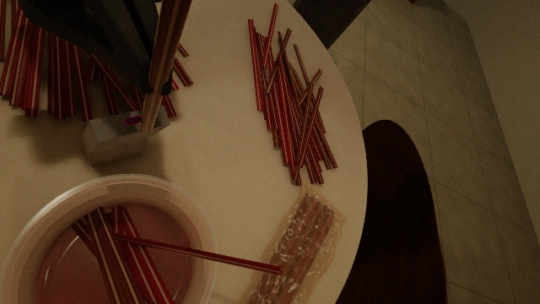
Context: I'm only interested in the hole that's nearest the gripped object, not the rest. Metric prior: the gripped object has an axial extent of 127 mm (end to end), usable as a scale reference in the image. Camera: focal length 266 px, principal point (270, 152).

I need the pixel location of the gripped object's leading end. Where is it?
(146, 130)
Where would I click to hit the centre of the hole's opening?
(133, 120)
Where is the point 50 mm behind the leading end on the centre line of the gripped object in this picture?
(156, 85)
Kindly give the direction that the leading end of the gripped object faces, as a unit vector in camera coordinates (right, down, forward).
[-0.47, 0.22, 0.85]
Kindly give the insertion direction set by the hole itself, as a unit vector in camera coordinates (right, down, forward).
[-0.61, 0.11, 0.78]
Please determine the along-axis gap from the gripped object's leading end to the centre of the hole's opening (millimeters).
3.7 mm
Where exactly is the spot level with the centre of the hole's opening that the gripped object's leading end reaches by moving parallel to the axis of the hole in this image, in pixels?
(144, 131)
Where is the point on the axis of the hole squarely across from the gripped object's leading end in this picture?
(135, 118)
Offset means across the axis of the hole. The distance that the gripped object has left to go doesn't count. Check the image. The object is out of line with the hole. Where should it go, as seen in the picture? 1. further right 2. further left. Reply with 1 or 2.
2
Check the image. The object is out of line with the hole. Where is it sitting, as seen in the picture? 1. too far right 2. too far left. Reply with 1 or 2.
1
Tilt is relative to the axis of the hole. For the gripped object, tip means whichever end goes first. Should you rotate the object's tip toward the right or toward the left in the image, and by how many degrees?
Toward the left, 9°
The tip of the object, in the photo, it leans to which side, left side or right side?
right
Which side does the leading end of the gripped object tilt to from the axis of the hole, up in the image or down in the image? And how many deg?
Down, 6°
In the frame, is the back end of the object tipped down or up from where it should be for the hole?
up
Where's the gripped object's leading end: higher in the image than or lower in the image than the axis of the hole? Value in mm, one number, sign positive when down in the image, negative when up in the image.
4.9
